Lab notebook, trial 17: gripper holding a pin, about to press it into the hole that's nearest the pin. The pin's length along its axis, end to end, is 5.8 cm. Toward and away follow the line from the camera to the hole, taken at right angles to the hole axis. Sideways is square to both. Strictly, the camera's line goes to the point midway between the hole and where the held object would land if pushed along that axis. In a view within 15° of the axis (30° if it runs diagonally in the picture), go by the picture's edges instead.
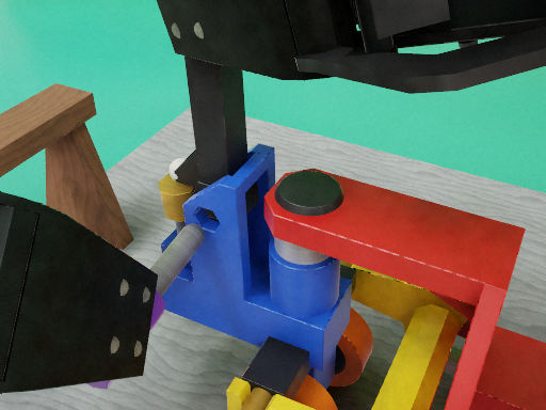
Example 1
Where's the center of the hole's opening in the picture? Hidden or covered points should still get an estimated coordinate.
(206, 219)
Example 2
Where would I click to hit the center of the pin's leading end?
(197, 230)
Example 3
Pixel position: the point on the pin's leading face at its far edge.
(192, 235)
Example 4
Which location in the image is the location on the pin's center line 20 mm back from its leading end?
(163, 272)
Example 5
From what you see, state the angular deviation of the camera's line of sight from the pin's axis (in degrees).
54°
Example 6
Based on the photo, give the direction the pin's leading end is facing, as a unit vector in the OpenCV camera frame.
[0.43, -0.61, 0.66]
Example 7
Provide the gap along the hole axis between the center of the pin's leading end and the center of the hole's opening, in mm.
1 mm
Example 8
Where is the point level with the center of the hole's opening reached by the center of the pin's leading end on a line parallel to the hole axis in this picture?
(199, 227)
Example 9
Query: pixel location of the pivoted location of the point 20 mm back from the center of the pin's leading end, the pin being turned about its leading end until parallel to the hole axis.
(161, 268)
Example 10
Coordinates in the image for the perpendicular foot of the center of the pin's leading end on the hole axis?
(204, 222)
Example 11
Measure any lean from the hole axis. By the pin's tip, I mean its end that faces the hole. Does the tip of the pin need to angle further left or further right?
Further right
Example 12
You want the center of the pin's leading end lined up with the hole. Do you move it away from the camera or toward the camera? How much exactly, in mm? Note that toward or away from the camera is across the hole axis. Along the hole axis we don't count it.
toward, 6 mm
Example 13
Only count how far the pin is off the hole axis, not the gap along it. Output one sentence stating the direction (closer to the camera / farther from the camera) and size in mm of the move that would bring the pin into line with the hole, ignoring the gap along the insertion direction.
Move it 6 mm closer to the camera.
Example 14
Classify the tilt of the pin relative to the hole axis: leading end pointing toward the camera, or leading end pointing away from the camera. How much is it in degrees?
toward, 2°
